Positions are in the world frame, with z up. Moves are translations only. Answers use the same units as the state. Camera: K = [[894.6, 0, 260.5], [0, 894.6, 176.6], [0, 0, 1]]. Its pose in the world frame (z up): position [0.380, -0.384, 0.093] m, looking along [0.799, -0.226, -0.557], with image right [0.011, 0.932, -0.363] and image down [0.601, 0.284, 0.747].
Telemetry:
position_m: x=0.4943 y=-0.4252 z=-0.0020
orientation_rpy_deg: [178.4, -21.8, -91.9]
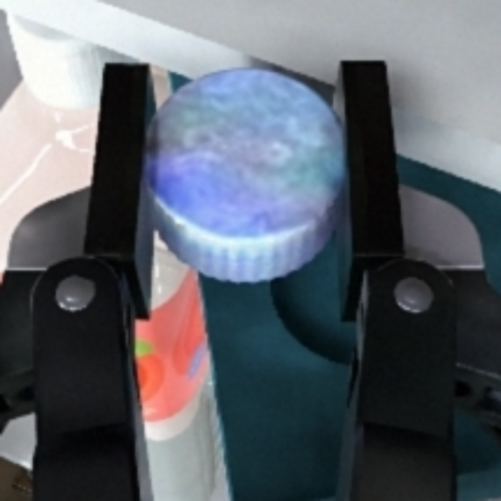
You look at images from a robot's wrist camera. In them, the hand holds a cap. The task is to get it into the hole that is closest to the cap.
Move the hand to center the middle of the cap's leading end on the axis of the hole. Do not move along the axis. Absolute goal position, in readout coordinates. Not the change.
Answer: x=0.4943 y=-0.4043 z=-0.0066
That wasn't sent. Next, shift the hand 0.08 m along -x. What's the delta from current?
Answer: x=-0.0800 y=0.0000 z=0.0000
